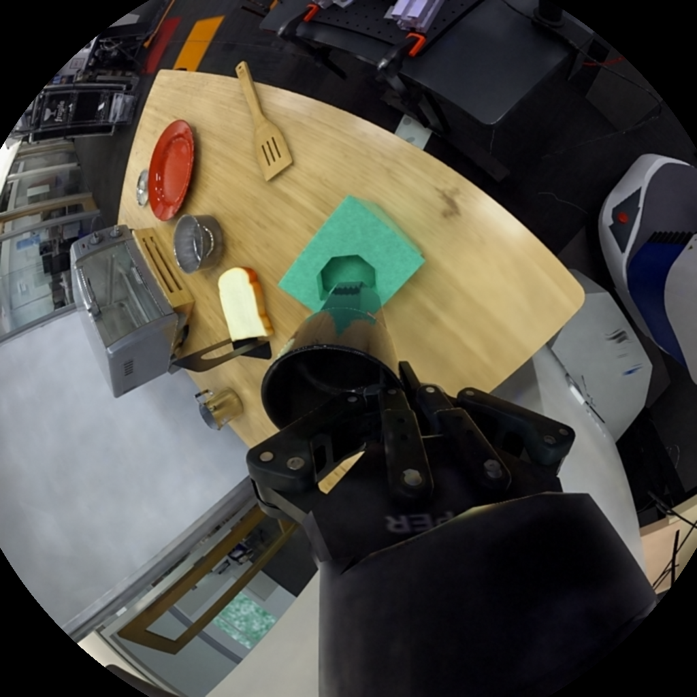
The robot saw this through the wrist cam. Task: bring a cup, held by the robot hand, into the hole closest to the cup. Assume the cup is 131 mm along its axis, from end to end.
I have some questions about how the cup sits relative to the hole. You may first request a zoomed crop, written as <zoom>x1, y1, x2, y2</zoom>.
<zoom>220, 190, 450, 420</zoom>
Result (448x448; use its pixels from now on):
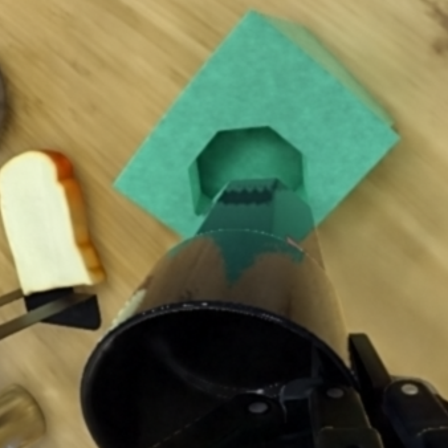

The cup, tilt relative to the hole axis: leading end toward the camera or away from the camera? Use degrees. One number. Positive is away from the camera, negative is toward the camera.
-1.1

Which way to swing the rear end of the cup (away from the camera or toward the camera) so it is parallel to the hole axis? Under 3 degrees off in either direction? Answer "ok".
ok

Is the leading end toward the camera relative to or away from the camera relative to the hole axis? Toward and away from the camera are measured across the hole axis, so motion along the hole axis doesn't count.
away

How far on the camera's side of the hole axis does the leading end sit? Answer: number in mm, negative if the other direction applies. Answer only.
-13

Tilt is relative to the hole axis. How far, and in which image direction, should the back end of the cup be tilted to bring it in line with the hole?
4.9° to the right

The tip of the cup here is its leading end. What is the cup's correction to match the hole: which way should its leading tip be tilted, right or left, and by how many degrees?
Left, 4.9 degrees
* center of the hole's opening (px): [249, 185]
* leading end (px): [258, 229]
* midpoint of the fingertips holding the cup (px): [337, 360]
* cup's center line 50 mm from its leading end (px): [247, 281]
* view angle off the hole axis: 17.5 degrees
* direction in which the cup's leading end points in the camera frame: [0.09, -0.52, 0.85]
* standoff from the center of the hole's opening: 27 mm
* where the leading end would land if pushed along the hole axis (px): [257, 209]
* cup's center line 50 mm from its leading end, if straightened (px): [258, 279]
